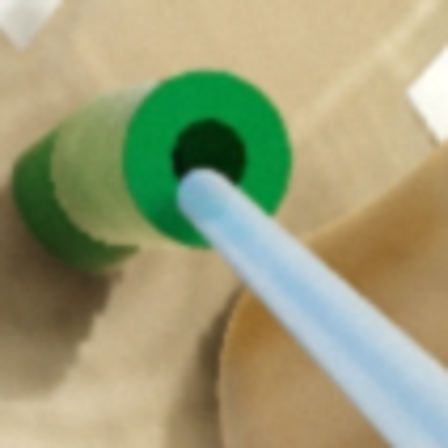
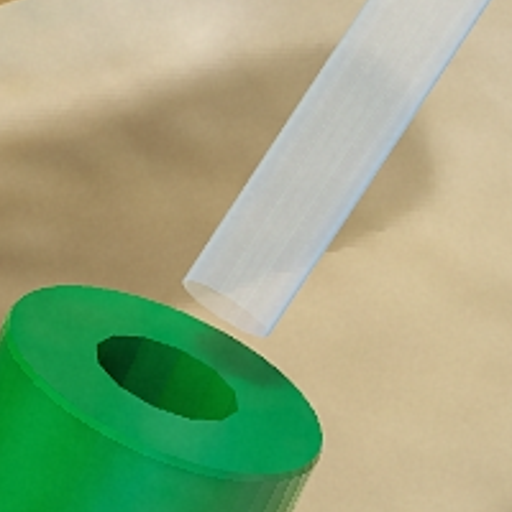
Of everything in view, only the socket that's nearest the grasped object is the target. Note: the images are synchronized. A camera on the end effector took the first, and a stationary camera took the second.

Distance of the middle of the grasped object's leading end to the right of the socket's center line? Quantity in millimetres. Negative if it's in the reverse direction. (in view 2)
1.8
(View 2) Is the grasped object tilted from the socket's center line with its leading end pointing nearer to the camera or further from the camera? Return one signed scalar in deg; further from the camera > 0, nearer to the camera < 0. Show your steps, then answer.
If it were straight, the grasped object would be seen about 67° from end-on
It's seen about 78° from end-on
Its rear end leans 78 - 67 = 11° further from the camera, so its leading end points nearer to the camera
Answer: -11
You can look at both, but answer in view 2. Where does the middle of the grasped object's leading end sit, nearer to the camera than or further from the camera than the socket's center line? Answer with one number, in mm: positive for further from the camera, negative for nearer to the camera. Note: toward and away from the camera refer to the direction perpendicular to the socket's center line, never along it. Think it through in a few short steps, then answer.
View 2: leading end at (225, 308), socket at (167, 377)
View 1: leading end at (203, 195), socket at (209, 158)
Let g be the gap along the axis, d the offset away from view 2's camera, and s the offset to the right in view 2
s ≈ 1.8 mm
In view 2 it looks 6.8 mm out along the axis: 0.91 g + 0.41 d = 6.8
In view 1 it looks 5.3 mm across the axis (down is positive): 0.98 d - 0.22 s = 5.3
Solving: g = 4.9 mm, d = 5.8 mm
Answer: 5.8
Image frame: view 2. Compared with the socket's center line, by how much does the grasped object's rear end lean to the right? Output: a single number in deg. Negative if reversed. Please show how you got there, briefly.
Leading end at (225, 308)
20 mm back along its center line: (365, 96)
If it were straight, that would be at (328, 89)
The difference has a component of 36.7 px to the right
At about 13.11 px/mm, that's 36.7 / 13.11 = 2.8 mm
Its rear end leans asin(2.8 / 20) = 8° that way, so its leading end points to the left
Answer: 8
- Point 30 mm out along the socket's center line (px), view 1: (279, 150)
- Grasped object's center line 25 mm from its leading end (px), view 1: (232, 223)
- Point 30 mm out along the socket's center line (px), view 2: (322, 45)
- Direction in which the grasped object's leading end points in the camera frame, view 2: [-0.54, 0.82, 0.19]
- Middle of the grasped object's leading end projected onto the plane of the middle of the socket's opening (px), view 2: (201, 360)
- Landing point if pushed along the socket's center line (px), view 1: (193, 196)
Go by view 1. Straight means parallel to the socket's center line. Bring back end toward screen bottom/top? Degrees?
Toward screen top, 9°
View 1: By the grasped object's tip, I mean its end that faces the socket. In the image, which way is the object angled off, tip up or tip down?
Tip up
